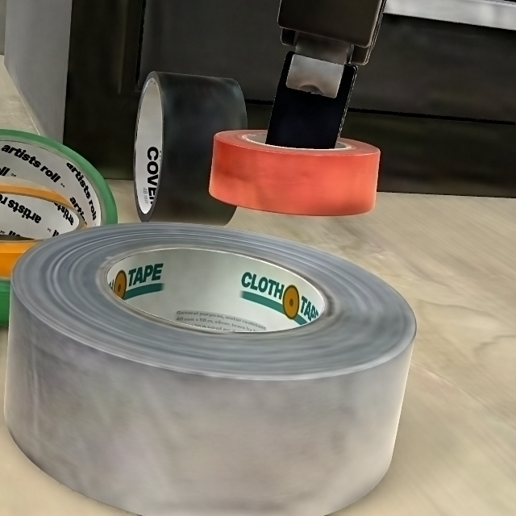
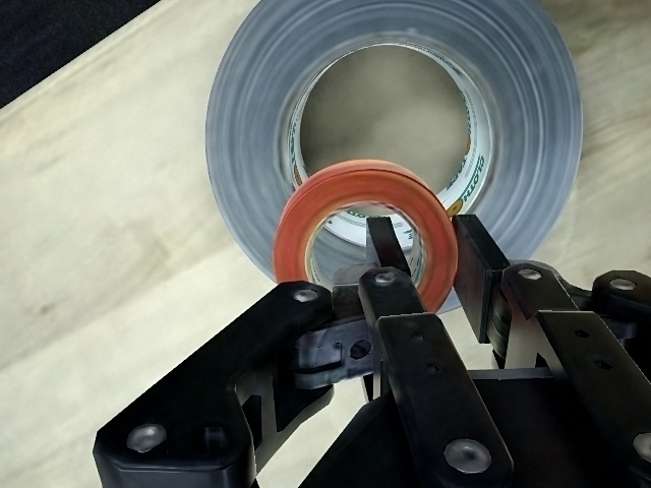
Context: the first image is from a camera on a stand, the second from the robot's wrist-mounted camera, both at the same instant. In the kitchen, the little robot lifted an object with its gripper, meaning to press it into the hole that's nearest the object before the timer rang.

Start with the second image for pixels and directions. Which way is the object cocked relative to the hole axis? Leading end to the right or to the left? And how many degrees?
4.3 degrees left
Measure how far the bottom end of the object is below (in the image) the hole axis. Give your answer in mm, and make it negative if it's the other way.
22.2
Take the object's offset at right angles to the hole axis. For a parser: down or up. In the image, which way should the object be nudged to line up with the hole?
up
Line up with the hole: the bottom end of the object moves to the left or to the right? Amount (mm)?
9.1 mm right
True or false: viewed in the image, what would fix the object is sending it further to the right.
True
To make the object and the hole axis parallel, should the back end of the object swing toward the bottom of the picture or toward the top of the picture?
down
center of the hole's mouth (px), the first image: [216, 286]
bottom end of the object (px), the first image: [291, 198]
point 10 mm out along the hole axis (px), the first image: [219, 259]
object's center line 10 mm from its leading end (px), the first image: [294, 168]
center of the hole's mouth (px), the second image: [388, 151]
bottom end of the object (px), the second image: [362, 242]
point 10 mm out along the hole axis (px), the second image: [389, 156]
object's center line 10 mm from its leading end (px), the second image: [365, 251]
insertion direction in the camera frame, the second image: [0.06, -0.34, 0.94]
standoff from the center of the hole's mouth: 38.6 mm
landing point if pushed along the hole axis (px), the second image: [362, 208]
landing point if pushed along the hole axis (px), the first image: [273, 308]
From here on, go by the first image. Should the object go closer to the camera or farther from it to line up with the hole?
Farther
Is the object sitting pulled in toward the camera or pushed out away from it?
Pulled in toward the camera, 12.2 mm.
